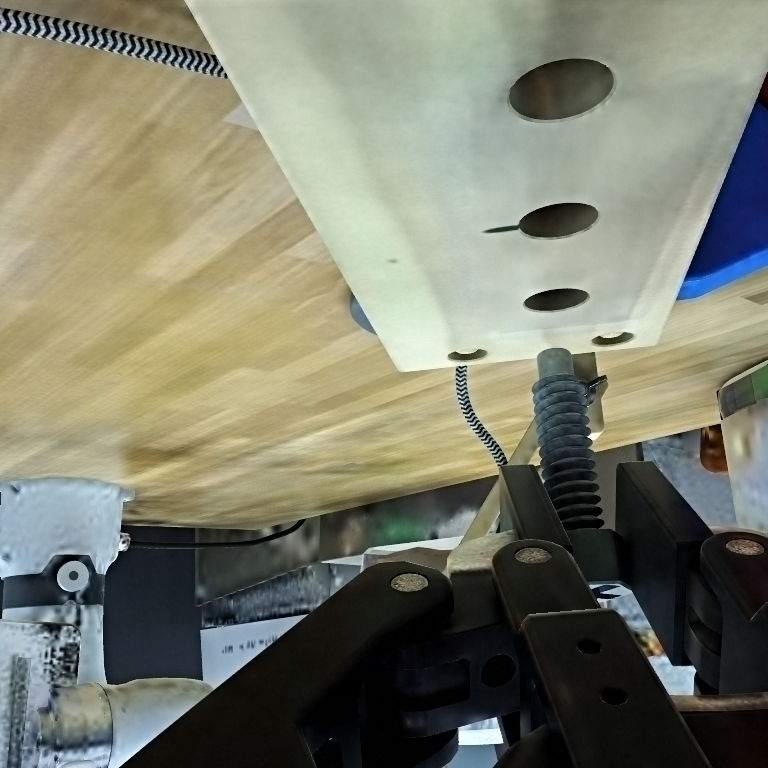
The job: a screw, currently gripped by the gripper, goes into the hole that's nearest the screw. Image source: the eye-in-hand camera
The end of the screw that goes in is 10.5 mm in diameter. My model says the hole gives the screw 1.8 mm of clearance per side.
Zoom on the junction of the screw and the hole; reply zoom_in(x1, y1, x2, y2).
zoom_in(380, 230, 680, 530)
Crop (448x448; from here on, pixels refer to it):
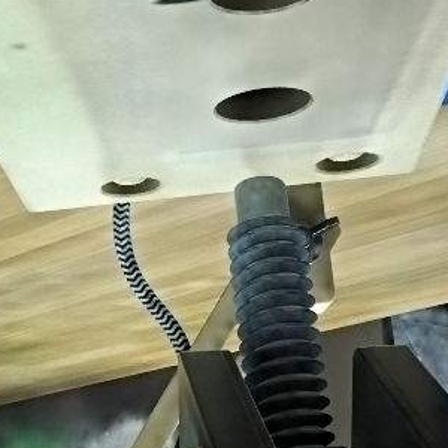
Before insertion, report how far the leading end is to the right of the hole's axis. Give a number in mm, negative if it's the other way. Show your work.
Leading end at [259, 186], hole at [263, 105]
Gap along the axis ≈ 13.4 mm
Pushed straight in, it lands at [249, 99]
Its miss has a component of 13.0 px to the left
Scale that way ≈ 6.87 px/mm
Offset = 13.0 / 6.87 = 1.9 mm
Final answer: -1.9
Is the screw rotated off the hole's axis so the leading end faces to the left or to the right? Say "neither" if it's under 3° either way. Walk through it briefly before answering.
Leading end at [259, 186]
30 mm back along its center line: [284, 383]
If it were straight, that would be at [282, 392]
The difference has a component of 3.2 px to the right
At about 7.47 px/mm, that's 3.2 / 7.47 = 0.4 mm
Its back end leans asin(0.4 / 30) = 1° that way, so its leading end points to the left
Final answer: neither
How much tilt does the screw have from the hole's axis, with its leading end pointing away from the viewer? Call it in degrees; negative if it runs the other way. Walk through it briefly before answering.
If it were straight, the screw would be seen about 73° from end-on
It's seen about 63° from end-on
Its back end leans 73 - 63 = 10° toward the viewer, so its leading end points away from the viewer
Final answer: 10
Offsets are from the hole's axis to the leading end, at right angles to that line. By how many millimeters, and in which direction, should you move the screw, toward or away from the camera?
3.3 mm away from the camera
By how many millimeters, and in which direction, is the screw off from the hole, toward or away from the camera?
3.3 mm toward the camera
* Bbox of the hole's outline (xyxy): [216, 88, 310, 122]
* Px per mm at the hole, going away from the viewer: 2.3
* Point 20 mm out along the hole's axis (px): [278, 234]
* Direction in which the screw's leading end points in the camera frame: [-0.03, -0.90, 0.43]
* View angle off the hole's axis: 70°
